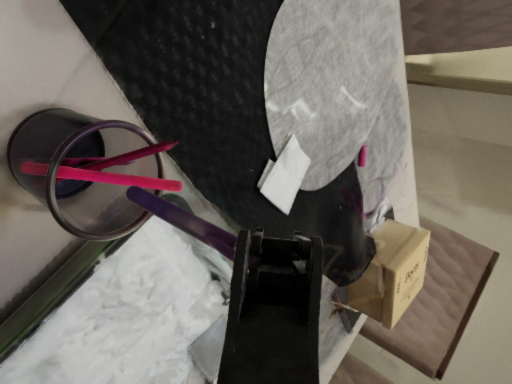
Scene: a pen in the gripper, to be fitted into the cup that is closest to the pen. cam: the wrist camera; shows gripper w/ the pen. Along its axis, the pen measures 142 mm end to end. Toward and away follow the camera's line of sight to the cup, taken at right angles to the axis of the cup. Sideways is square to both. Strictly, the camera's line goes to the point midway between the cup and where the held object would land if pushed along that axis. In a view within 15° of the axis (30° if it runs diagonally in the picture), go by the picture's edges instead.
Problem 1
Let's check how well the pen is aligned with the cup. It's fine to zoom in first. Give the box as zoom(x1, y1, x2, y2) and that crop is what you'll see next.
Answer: zoom(0, 70, 270, 340)
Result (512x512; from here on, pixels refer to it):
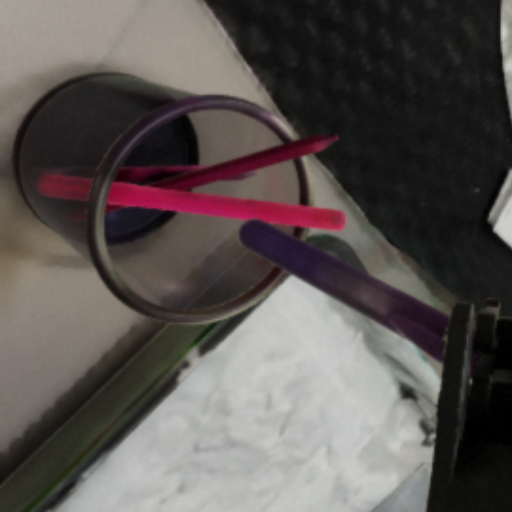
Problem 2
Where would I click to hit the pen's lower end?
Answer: (249, 231)
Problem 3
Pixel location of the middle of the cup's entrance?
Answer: (216, 214)
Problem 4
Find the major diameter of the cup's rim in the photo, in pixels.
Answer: 218
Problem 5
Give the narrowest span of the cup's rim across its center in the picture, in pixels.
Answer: 191
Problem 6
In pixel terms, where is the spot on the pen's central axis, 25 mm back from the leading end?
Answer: (289, 253)
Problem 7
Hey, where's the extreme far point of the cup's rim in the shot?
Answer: (291, 255)
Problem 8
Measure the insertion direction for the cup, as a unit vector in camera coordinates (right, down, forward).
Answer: [-0.73, -0.29, 0.62]
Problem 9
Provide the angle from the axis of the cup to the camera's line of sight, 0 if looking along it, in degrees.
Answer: 33
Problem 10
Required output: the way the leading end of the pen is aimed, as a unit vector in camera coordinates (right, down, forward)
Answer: [-0.72, -0.28, 0.63]
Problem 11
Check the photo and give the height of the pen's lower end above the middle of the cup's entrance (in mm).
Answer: 35.0
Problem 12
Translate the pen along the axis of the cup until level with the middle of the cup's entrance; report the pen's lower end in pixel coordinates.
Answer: (200, 205)
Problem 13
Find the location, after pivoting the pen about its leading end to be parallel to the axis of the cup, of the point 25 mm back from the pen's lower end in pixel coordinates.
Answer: (289, 253)
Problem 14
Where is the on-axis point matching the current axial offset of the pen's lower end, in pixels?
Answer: (265, 241)
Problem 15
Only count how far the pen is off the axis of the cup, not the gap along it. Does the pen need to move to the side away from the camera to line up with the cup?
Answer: Yes
